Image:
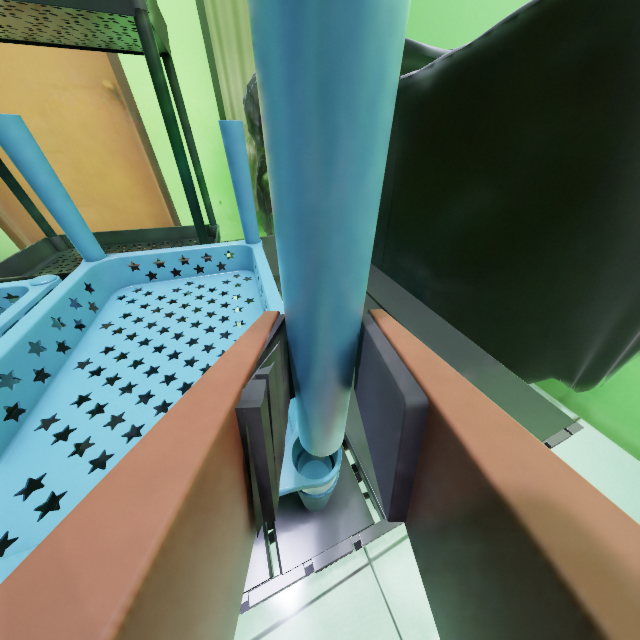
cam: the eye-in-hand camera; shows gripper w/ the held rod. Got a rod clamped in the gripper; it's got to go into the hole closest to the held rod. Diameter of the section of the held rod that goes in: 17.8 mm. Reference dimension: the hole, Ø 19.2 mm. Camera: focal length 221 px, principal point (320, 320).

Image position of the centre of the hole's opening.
(314, 451)
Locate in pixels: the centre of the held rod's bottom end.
(321, 434)
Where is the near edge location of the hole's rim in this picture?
(314, 479)
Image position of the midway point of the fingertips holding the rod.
(324, 353)
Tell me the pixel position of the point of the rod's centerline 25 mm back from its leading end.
(322, 393)
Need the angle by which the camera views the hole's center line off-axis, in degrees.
19
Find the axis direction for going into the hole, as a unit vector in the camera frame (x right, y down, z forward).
[-0.01, 0.77, 0.64]
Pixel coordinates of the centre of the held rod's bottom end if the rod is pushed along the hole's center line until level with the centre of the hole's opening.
(320, 447)
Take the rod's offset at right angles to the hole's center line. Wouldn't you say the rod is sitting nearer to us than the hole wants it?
No
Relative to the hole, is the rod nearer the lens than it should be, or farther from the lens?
Farther
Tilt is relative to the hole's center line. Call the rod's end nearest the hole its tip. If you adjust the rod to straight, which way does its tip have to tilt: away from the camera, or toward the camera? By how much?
Away from the camera, 6 degrees
